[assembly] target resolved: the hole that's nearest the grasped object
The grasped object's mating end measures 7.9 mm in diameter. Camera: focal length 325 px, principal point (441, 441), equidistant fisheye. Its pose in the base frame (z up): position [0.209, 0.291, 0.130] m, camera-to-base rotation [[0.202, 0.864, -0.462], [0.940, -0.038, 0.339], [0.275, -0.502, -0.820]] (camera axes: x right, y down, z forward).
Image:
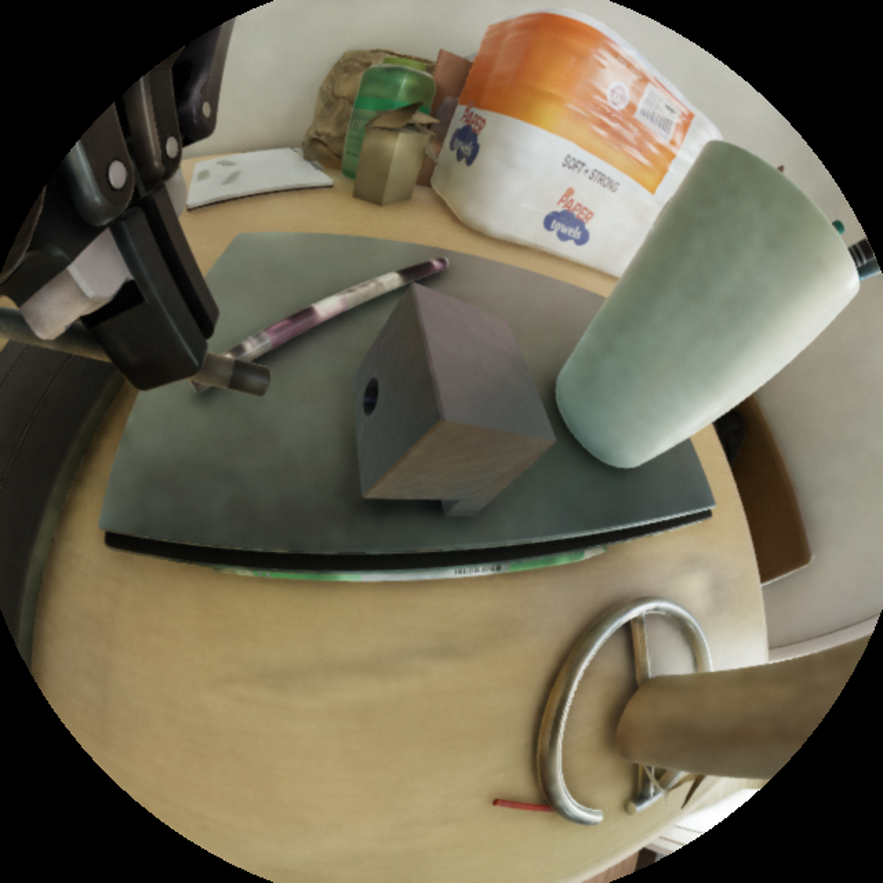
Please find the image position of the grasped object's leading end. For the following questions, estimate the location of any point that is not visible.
(268, 382)
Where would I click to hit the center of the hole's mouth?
(370, 396)
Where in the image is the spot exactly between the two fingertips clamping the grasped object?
(176, 354)
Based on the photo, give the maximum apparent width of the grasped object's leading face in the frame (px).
31
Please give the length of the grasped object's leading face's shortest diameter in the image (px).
4
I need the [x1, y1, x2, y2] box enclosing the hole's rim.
[363, 377, 378, 415]
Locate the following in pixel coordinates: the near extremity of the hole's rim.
(377, 397)
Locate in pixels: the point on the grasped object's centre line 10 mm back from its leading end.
(232, 374)
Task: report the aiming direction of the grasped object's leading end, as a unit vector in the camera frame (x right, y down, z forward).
[0.75, 0.17, 0.64]
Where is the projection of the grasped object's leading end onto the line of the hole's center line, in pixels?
(269, 379)
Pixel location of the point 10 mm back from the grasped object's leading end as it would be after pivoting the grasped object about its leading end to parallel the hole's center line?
(231, 377)
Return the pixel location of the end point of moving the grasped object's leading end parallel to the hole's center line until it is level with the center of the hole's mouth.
(364, 398)
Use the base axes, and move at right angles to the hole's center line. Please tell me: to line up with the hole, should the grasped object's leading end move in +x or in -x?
+x
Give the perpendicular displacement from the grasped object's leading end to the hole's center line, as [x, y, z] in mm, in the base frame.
[2.5, 1.2, 4.1]
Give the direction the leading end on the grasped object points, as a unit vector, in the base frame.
[0.00, 0.91, -0.41]
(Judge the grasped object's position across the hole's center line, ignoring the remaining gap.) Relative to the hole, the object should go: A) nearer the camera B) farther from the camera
A
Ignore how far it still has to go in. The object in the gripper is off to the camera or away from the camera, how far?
Away from the camera, 4.9 mm.
